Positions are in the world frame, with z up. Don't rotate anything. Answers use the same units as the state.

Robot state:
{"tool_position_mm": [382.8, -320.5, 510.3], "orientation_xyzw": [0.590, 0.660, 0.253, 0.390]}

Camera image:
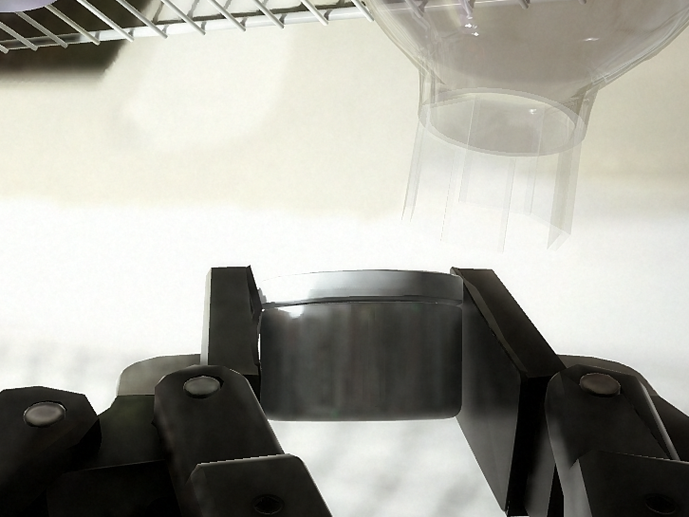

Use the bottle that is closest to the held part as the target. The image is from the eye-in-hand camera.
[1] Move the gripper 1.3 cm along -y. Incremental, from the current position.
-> [0.0, -13.0, 0.0]
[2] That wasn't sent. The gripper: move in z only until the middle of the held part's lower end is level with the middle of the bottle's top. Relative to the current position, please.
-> [0.0, 0.0, -12.3]
